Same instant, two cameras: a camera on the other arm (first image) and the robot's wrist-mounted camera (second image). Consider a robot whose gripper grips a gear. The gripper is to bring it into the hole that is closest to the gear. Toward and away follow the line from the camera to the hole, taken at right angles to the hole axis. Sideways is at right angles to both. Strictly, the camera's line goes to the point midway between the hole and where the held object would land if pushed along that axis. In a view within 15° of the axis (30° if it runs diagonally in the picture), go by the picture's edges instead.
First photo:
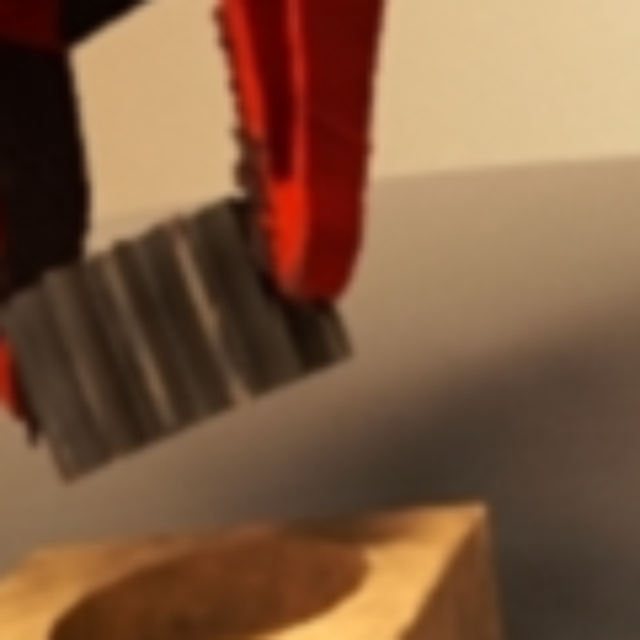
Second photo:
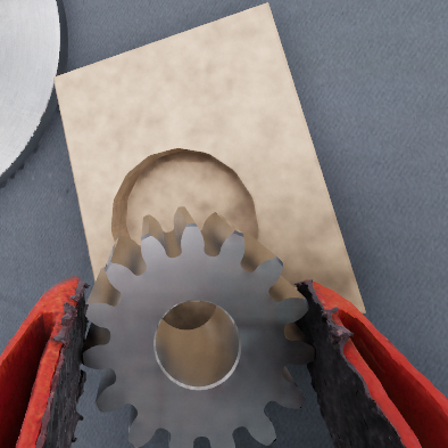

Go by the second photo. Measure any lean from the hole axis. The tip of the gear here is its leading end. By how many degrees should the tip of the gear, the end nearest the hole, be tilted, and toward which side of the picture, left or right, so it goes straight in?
17° to the right

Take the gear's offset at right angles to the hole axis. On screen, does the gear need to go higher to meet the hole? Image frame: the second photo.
Yes

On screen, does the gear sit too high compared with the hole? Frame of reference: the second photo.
No

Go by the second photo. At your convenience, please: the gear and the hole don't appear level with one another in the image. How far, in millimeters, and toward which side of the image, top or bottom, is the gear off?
Toward the bottom, 14.5 mm

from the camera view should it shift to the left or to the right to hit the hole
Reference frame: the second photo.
to the left

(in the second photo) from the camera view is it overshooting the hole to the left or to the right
to the right

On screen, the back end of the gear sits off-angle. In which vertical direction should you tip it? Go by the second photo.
Up

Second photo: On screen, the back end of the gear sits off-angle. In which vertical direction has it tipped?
Down
